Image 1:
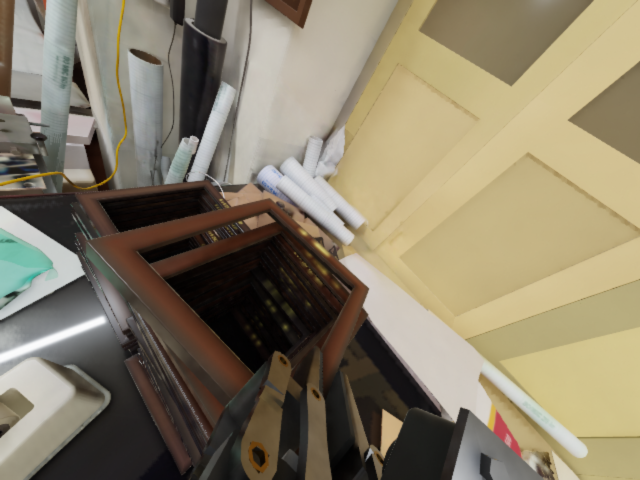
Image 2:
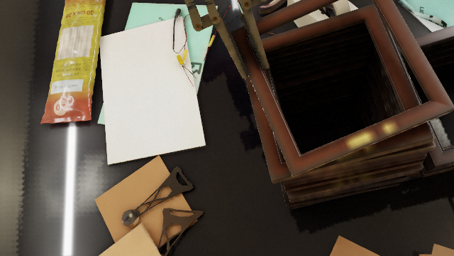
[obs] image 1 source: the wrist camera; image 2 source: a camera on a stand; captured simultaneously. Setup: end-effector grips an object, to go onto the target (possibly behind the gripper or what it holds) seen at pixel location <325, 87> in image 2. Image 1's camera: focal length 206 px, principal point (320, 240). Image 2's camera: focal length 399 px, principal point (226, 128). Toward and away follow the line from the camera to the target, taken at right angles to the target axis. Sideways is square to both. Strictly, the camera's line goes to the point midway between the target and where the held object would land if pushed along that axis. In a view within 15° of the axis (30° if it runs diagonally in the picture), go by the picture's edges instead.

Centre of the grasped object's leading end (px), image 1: (271, 282)
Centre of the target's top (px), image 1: (273, 298)
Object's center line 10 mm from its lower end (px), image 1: (275, 275)
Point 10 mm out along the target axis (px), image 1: (276, 294)
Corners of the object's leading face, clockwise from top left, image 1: (85, 255), (265, 205), (362, 294), (285, 474)
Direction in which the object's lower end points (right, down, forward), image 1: [-0.54, 0.67, 0.51]
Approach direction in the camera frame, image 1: [-0.47, 0.62, 0.63]
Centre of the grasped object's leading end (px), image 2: (333, 72)
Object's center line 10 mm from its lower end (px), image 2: (334, 68)
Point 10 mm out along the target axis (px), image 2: (325, 83)
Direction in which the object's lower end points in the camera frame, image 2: [0.18, 0.22, 0.96]
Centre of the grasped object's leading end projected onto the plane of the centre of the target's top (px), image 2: (333, 81)
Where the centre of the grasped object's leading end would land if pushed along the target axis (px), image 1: (263, 293)
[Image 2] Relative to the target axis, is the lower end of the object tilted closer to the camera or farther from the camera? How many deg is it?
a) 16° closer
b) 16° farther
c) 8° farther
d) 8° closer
c
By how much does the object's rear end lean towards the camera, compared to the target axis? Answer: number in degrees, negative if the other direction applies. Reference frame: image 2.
8
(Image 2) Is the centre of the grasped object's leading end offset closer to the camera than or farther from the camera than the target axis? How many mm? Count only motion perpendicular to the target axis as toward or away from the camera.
7.8 mm farther
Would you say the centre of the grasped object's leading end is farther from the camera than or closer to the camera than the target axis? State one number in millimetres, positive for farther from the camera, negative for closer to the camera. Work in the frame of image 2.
7.8
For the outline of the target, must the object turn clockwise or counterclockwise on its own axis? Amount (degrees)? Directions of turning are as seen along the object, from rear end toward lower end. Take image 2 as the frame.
8° clockwise
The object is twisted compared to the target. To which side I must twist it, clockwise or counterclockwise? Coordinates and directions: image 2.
Clockwise
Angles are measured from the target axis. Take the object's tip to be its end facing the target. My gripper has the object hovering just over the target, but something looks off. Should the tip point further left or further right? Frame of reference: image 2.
Further right.
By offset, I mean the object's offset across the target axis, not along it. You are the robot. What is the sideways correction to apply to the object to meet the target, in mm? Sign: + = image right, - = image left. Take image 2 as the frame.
-8.5 mm
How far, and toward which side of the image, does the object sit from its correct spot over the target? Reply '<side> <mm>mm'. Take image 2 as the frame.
right 8.5mm
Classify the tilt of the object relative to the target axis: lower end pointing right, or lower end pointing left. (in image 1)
Left
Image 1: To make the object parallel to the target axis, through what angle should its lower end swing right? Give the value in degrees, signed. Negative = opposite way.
2
